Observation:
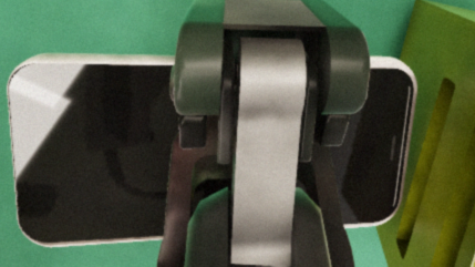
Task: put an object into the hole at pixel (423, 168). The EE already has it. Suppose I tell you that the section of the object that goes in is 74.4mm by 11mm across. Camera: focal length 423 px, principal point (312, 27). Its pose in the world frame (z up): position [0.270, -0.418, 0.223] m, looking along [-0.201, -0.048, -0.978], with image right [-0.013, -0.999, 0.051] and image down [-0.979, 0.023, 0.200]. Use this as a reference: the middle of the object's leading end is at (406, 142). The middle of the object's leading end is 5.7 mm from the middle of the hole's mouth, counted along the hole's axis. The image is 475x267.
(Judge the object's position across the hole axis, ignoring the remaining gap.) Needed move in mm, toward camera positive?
7.6 mm
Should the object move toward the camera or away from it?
toward
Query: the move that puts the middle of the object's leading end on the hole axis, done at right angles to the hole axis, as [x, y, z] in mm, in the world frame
[-5.0, 1.2, 10.8]
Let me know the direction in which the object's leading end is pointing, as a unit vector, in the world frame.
[-0.09, -0.99, -0.15]
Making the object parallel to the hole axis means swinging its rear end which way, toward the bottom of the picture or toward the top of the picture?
up
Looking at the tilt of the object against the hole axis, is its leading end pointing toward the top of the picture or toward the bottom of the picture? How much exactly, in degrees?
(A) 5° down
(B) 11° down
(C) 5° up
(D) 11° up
D
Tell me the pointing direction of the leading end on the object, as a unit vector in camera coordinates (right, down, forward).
[0.98, 0.04, 0.21]
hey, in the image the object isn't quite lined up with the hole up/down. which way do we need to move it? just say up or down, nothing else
down
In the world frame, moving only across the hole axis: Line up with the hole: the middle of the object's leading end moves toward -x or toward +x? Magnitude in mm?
5.0 mm -x
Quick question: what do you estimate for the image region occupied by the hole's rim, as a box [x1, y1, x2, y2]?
[395, 74, 456, 262]
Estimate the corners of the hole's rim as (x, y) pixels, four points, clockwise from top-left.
(443, 74), (456, 85), (403, 262), (395, 239)
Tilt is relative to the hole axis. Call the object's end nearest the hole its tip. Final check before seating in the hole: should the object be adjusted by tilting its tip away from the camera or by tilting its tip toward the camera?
It should be adjusted by tilting its tip 4° toward the camera.
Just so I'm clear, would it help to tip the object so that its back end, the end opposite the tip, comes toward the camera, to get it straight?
No
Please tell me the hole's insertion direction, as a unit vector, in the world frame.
[-0.23, -0.97, 0.00]
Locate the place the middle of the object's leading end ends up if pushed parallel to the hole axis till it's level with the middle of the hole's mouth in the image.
(418, 144)
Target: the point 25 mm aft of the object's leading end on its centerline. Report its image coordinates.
(350, 143)
